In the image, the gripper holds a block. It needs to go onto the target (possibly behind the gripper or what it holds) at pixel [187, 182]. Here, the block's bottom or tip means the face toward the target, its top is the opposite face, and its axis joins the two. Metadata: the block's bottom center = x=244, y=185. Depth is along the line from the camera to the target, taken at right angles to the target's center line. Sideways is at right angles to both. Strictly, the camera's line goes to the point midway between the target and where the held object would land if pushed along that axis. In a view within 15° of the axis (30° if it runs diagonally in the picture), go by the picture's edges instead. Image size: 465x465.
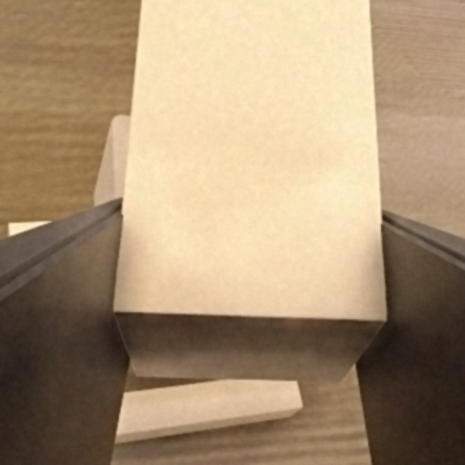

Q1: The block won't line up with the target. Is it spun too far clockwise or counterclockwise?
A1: It's spun 7° too far clockwise.

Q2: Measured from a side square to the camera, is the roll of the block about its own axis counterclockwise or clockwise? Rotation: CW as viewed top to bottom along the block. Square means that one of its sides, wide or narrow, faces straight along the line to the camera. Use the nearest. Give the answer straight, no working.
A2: Counterclockwise

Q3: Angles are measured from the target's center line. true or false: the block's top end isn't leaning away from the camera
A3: true

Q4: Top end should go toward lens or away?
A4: away

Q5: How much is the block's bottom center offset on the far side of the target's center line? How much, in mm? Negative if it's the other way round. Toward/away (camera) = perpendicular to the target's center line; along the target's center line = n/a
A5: -13.4

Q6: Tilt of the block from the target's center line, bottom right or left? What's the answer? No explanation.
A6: Right

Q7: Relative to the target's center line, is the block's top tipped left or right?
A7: Left

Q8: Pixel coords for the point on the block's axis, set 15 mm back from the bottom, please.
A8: x=249, y=134

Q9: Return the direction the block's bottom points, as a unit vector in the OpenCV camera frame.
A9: [-0.07, 0.39, 0.92]

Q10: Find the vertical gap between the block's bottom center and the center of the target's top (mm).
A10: 26.3

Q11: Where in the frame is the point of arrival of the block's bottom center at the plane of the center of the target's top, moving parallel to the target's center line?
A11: x=203, y=257
